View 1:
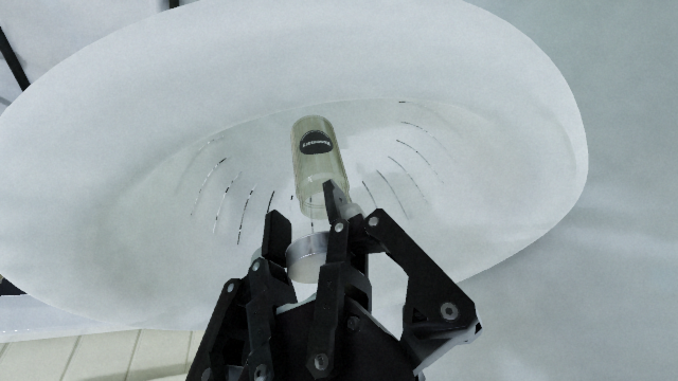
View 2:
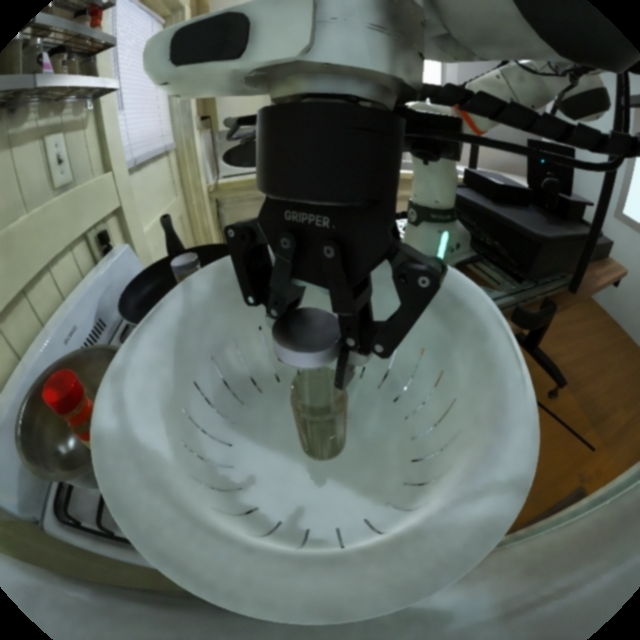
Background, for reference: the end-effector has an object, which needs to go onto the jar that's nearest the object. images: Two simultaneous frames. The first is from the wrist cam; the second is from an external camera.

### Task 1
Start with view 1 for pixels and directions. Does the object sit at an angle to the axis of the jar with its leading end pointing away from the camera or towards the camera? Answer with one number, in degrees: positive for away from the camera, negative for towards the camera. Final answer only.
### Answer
4
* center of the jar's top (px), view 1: (325, 205)
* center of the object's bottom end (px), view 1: (320, 249)
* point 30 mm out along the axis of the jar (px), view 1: (332, 241)
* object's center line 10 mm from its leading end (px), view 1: (322, 263)
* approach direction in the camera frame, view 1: [-0.18, -0.77, 0.61]
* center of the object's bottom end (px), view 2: (307, 344)
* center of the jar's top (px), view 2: (317, 385)
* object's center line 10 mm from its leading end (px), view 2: (307, 332)
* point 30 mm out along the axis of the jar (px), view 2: (315, 356)
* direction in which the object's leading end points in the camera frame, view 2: [-0.01, 0.79, 0.62]
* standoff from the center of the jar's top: 34 mm
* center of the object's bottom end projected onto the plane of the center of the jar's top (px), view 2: (311, 377)
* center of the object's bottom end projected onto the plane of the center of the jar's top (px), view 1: (314, 207)
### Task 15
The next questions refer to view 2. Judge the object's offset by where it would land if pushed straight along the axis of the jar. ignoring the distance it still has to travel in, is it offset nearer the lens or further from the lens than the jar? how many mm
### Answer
further from the lens, 8 mm
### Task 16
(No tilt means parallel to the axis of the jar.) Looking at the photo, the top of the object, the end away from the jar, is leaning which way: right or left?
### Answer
right
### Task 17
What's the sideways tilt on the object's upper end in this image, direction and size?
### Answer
Right, 4°
